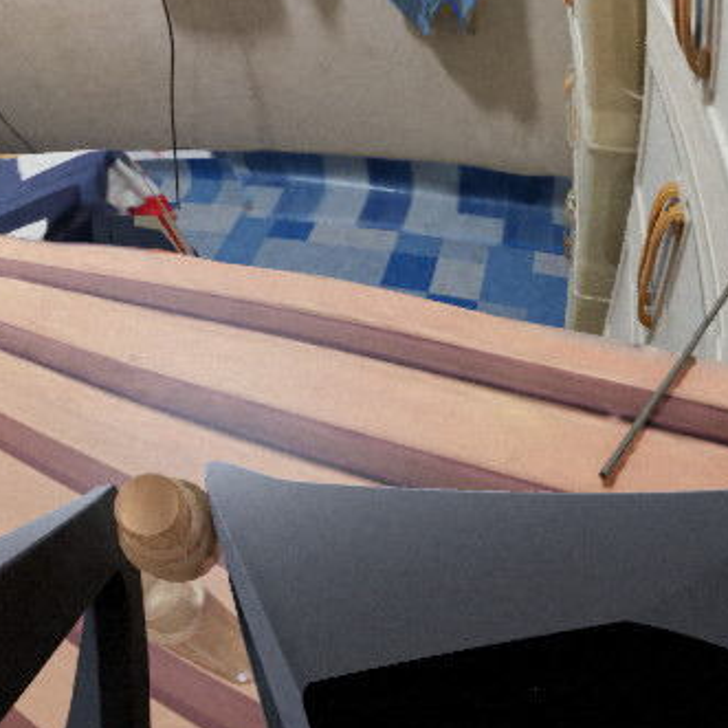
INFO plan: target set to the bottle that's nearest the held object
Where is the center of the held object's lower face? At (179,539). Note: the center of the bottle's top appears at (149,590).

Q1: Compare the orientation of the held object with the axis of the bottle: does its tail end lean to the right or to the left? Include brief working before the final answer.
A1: Leading end at (179,539)
20 mm back along its center line: (159,518)
If it were straight, that would be at (128,483)
The difference has a component of 28.5 px to the right
At about 7.48 px/mm, that's 28.5 / 7.48 = 3.8 mm
Its tail end leans asin(3.8 / 20) = 11° that way, so its leading end points to the left
=> Right
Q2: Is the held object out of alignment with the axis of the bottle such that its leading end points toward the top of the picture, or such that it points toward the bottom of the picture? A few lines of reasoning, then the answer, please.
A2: Leading end at (179,539)
20 mm back along its center line: (159,518)
If it were straight, that would be at (128,483)
The difference has a component of 37.2 px toward the bottom of the picture
At about 6.98 px/mm, that's 37.2 / 6.98 = 5.3 mm
Its tail end leans asin(5.3 / 20) = 15° that way, so its leading end points toward the top of the picture
=> Up
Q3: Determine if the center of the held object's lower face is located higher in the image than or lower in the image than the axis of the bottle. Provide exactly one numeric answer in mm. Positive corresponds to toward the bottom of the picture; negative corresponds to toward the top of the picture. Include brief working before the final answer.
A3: Leading end at (179,539), bottle at (149,590)
Gap along the axis ≈ 5.1 mm
Pushed straight on, it lands at (189,550)
Its miss has a component of 33.9 px toward the top of the picture
Scale that way ≈ 5.64 px/mm
Offset = 33.9 / 5.64 = 6.0 mm
=> -6.0
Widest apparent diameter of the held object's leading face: 90 px
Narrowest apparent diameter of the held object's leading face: 86 px
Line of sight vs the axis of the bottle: 28°
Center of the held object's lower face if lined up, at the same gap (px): (137,580)
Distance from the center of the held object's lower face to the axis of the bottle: 9.3 mm
